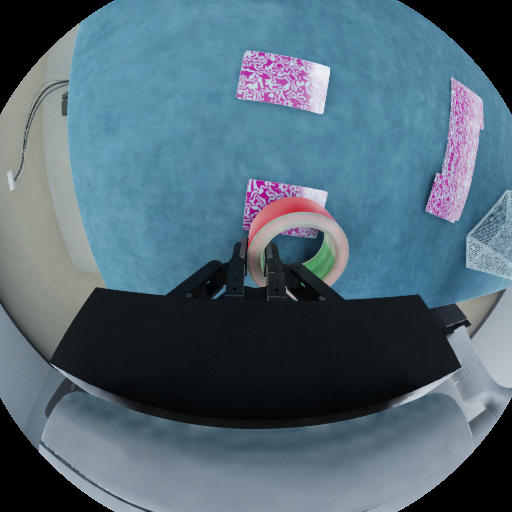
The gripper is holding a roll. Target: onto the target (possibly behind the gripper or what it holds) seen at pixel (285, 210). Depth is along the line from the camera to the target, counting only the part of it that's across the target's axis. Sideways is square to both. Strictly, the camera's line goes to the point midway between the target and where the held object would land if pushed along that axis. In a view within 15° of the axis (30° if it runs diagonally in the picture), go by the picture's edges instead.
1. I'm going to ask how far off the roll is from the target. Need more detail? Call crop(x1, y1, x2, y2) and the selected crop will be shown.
crop(210, 110, 390, 290)
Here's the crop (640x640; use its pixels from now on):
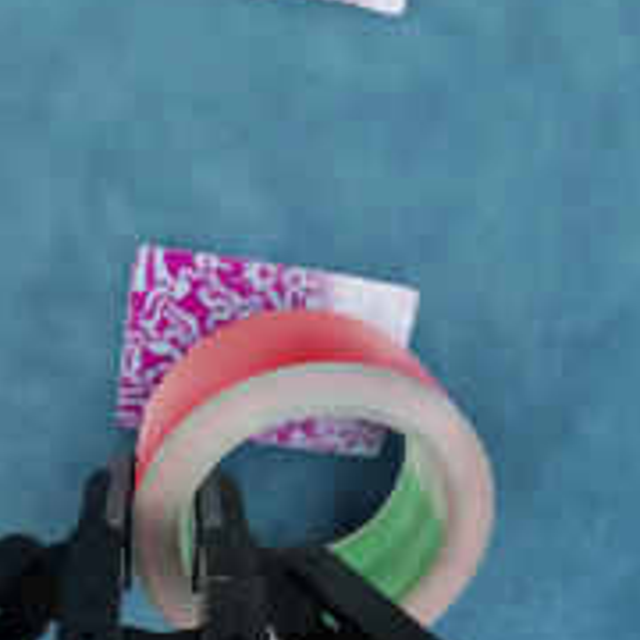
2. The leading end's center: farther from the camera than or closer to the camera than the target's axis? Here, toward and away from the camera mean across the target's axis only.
farther
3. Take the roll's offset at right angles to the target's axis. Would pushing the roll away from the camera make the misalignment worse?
Yes
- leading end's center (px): [294, 459]
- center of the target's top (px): [267, 357]
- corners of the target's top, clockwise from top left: [135, 248], [419, 291], [378, 456], [116, 425]
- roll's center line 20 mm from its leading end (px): [304, 492]
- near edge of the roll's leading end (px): [236, 320]
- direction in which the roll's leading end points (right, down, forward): [0.01, -0.55, 0.84]
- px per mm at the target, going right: 3.2
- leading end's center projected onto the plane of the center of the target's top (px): [291, 450]
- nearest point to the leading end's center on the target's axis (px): [270, 364]
